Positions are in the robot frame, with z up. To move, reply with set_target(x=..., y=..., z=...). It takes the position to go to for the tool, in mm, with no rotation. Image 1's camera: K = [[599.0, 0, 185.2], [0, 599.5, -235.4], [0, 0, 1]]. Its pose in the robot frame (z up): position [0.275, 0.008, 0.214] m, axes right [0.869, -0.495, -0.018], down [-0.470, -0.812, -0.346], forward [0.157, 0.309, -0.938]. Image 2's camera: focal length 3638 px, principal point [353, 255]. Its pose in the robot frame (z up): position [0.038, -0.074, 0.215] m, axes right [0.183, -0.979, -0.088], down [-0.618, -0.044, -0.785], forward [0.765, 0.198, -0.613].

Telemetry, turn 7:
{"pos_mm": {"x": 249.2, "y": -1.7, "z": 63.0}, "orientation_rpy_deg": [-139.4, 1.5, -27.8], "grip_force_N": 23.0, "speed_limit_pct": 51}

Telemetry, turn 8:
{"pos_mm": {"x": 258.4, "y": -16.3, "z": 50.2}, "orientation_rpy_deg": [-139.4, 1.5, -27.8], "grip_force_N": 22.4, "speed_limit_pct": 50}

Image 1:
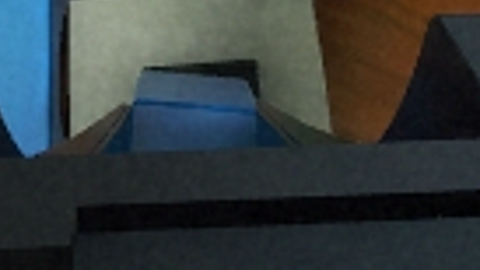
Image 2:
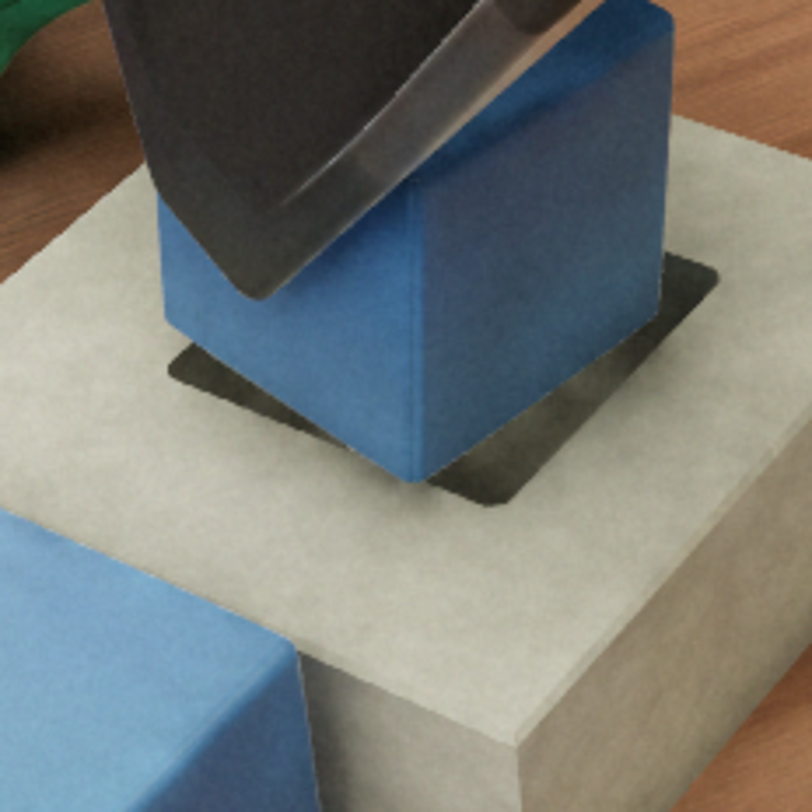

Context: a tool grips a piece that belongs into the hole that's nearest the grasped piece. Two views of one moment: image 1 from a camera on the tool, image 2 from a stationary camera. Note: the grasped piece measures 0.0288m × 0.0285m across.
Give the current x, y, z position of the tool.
{"x": 258.4, "y": -16.3, "z": 50.2}
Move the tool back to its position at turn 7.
set_target(x=249.2, y=-1.7, z=63.0)
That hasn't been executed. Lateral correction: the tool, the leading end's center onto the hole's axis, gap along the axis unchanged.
set_target(x=261.8, y=-18.2, z=50.2)
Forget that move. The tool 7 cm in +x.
set_target(x=328.4, y=-16.3, z=50.2)
